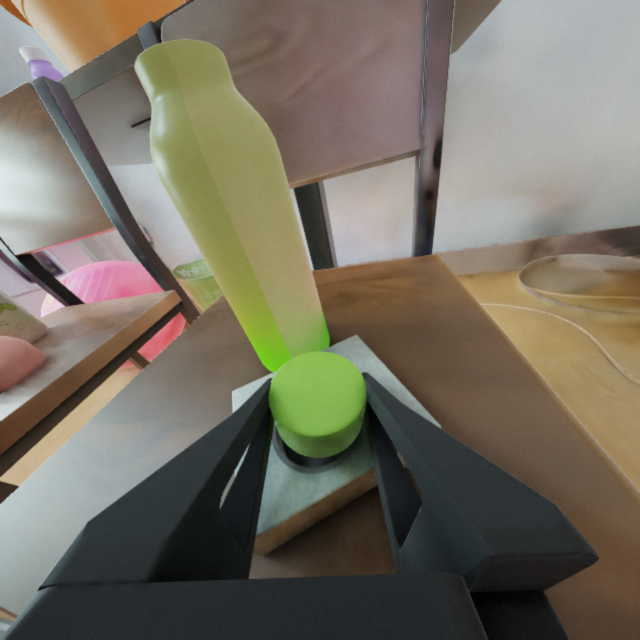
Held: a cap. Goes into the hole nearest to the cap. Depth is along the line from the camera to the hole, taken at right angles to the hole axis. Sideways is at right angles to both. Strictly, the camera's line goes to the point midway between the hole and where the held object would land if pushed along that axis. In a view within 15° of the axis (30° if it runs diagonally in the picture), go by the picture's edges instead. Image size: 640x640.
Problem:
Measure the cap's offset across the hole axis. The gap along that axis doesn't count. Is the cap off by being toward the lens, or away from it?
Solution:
Toward the lens, 1.9 mm.
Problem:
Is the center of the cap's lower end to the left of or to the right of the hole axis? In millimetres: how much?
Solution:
Right, 3.7 mm
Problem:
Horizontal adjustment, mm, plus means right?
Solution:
-3.7 mm
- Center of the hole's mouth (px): (315, 417)
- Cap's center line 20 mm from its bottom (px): (317, 387)
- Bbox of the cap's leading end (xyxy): [275, 374, 363, 458]
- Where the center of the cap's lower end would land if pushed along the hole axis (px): (322, 417)
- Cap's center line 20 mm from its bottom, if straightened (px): (310, 388)
